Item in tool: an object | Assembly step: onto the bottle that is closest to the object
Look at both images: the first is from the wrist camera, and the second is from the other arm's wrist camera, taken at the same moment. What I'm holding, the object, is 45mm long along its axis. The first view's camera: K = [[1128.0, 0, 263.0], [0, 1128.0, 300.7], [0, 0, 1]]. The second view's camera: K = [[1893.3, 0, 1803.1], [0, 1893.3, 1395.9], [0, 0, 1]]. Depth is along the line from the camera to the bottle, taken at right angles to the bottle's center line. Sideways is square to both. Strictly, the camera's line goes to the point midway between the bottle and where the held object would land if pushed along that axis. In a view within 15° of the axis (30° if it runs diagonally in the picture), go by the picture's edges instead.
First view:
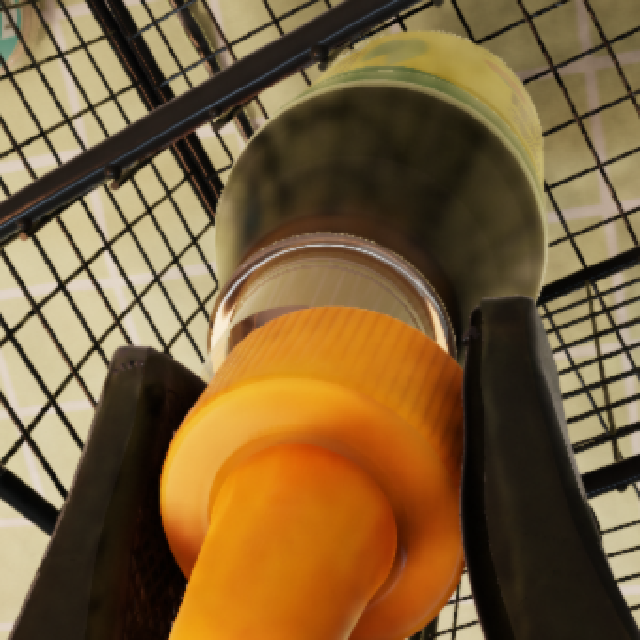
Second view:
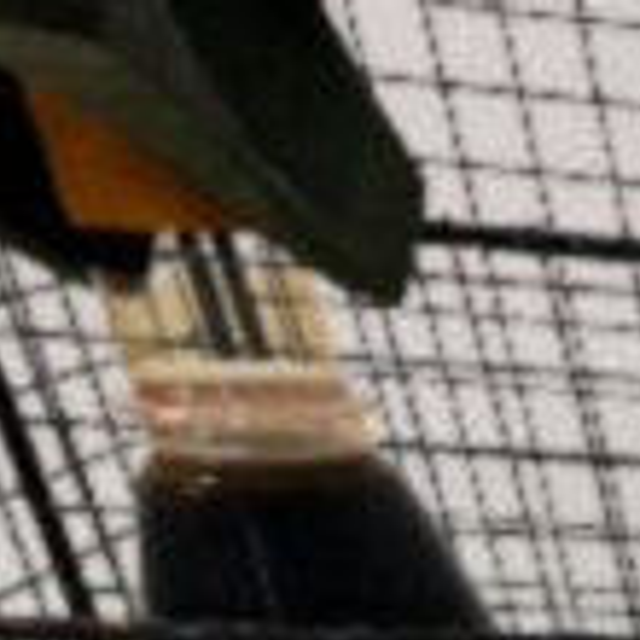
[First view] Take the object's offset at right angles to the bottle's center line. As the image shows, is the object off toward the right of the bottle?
Yes
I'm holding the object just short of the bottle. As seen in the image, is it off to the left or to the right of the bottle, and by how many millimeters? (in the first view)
To the right, 5.5 mm
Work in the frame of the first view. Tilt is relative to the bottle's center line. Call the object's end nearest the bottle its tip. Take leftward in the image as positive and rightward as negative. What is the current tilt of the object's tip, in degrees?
-3°
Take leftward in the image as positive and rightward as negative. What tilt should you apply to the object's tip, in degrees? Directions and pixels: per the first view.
3°
